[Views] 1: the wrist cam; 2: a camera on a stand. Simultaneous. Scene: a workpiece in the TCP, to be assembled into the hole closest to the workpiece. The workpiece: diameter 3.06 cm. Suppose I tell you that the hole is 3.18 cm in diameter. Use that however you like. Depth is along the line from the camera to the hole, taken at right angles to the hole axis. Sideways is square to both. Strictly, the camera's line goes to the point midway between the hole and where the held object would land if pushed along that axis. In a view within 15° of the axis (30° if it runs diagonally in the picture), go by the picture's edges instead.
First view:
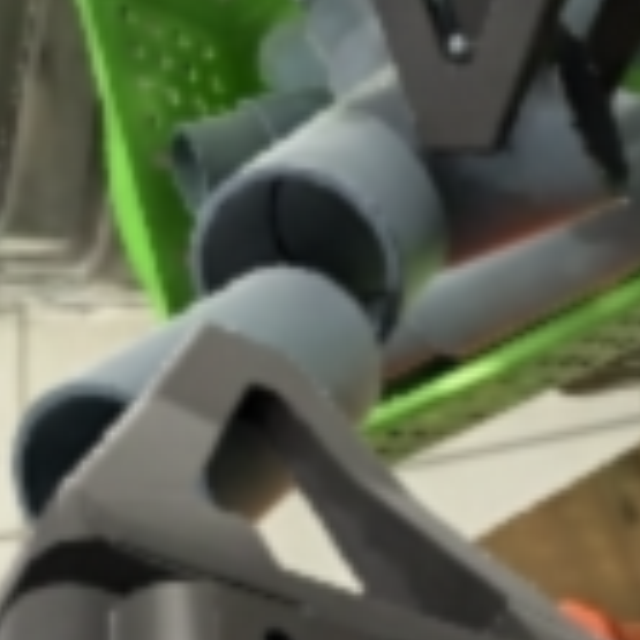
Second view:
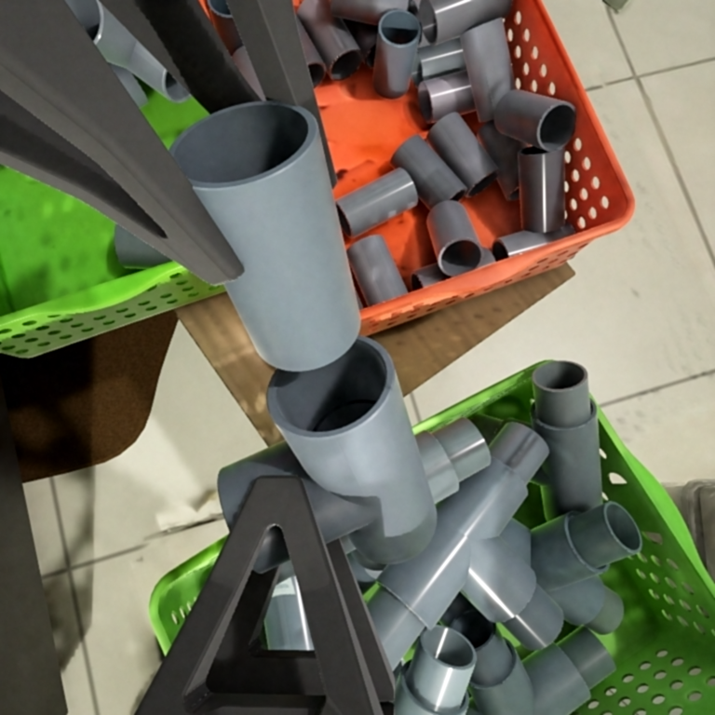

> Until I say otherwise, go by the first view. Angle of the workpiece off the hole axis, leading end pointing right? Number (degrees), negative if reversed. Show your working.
Leading end at [293, 359]
10 mm back along its center line: [266, 379]
If it were straight, that would be at [272, 384]
The difference has a component of 5.9 px left
At about 6.17 px/mm, that's 5.9 / 6.17 = 1.0 mm
Its rear end leans asin(1.0 / 10) = 6° that way, so its leading end points right
=> 6
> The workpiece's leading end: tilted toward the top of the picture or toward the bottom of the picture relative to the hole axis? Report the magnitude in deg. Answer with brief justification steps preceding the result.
Leading end at [293, 359]
10 mm back along its center line: [266, 379]
If it were straight, that would be at [272, 384]
The difference has a component of 3.4 px toward the top of the picture
At about 5.96 px/mm, that's 3.4 / 5.96 = 0.6 mm
Its rear end leans asin(0.6 / 10) = 3° that way, so its leading end points toward the bottom of the picture
=> down, 3°
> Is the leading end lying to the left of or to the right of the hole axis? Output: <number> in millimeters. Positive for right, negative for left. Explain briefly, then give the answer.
Leading end at [293, 359], hole at [293, 273]
Gap along the axis ≈ 12.8 mm
Pushed straight in, it lands at [319, 331]
Its miss has a component of 26.0 px right
Scale that way ≈ 5.71 px/mm
Offset = 26.0 / 5.71 = 4.6 mm
=> 4.6
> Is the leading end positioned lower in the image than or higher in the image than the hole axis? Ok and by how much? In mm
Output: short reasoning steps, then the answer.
Leading end at [293, 359], hole at [293, 273]
Gap along the axis ≈ 12.8 mm
Pushed straight in, it lands at [319, 331]
Its miss has a component of 53.9 px toward the bottom of the picture
Scale that way ≈ 5.63 px/mm
Offset = 53.9 / 5.63 = 9.6 mm
=> lower, 9.6 mm
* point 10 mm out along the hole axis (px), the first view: [273, 293]
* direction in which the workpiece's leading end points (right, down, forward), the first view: [0.44, -0.23, 0.87]
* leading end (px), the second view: [306, 327]
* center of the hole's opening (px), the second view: [328, 381]
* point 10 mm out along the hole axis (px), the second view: [318, 359]
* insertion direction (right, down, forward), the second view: [0.24, 0.64, 0.73]
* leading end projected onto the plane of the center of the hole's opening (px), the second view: [320, 356]
